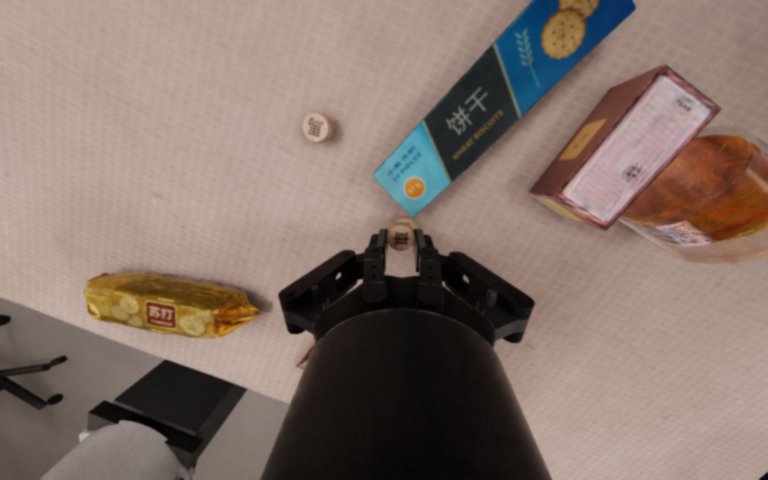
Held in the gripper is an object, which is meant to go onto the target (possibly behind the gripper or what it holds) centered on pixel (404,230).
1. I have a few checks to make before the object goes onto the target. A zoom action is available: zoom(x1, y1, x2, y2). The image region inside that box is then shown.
zoom(350, 190, 450, 290)
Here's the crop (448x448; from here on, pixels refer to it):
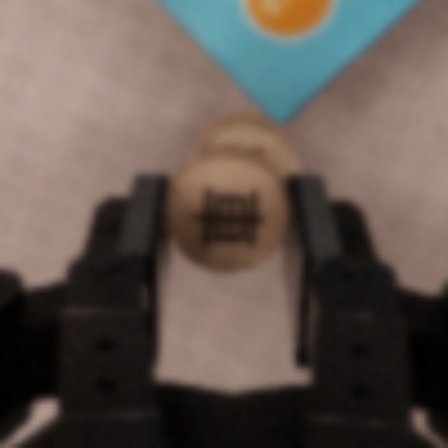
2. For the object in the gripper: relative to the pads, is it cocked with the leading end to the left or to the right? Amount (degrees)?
0 degrees
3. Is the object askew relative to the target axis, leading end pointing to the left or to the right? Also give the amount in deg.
Left, 1 degree
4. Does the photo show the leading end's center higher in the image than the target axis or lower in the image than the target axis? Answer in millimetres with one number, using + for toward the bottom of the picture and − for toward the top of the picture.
-0.2
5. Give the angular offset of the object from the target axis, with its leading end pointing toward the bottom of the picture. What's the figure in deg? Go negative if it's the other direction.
-5
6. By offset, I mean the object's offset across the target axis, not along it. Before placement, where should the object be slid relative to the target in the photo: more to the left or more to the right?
It should be slid more to the right.
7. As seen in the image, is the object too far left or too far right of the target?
Too far left
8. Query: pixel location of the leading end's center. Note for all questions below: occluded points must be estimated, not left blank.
(227, 199)
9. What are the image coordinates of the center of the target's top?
(244, 181)
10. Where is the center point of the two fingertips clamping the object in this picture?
(227, 233)
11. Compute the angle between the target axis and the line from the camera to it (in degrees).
14 degrees
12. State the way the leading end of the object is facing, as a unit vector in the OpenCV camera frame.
[0.06, -0.37, 0.93]
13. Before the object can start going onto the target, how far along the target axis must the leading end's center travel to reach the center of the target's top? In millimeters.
Hard to tell from nearly end-on: about 5 to 28 mm. A look from the side would settle it.
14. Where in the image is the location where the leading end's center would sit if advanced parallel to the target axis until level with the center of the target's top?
(227, 180)
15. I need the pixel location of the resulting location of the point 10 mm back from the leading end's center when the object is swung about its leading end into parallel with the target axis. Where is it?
(226, 212)
